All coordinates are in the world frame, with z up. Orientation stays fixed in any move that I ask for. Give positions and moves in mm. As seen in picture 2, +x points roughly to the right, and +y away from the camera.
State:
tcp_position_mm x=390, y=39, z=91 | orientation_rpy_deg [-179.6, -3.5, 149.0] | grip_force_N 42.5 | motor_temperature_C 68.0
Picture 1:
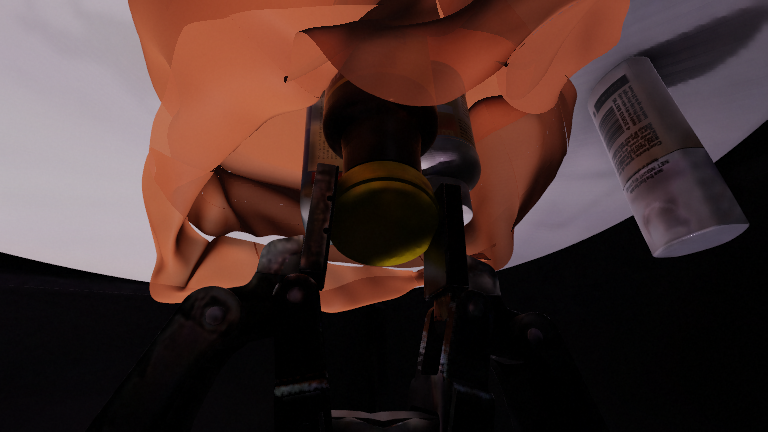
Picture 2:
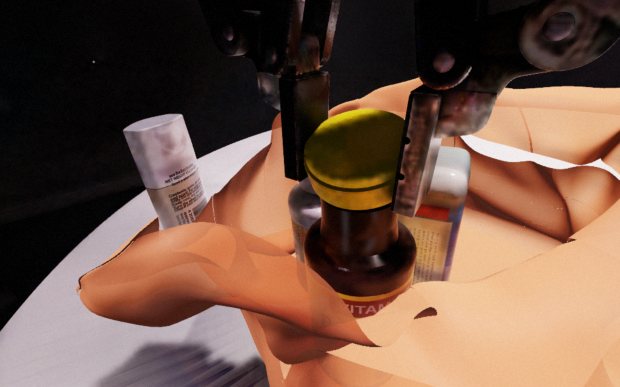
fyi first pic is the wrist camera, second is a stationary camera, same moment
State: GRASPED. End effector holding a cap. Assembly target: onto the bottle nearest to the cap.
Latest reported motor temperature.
68.0 C
